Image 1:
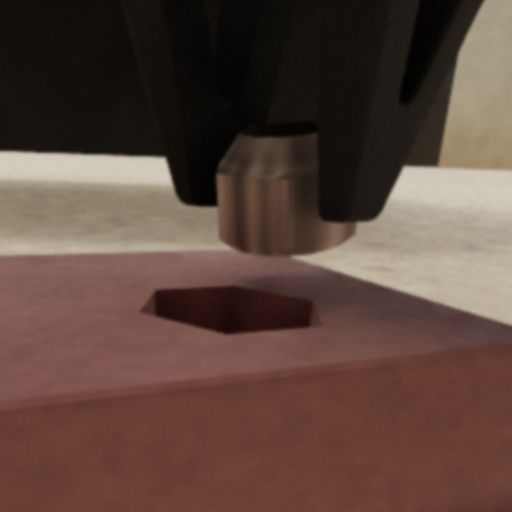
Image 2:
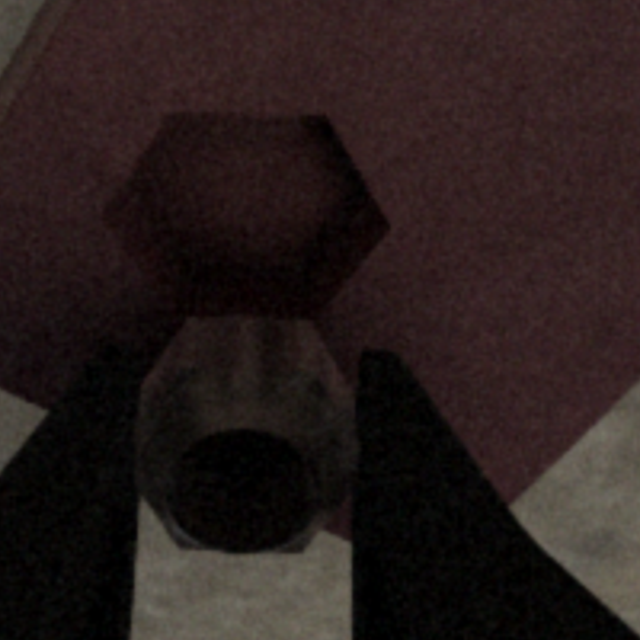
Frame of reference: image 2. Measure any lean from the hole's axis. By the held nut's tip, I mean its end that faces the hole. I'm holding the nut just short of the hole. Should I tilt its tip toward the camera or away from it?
Toward the camera.
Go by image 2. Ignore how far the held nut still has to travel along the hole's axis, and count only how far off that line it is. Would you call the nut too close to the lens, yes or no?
No
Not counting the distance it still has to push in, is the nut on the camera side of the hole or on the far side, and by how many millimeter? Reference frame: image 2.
On the far side, 15 mm.
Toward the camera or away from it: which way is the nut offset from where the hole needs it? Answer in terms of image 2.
Away
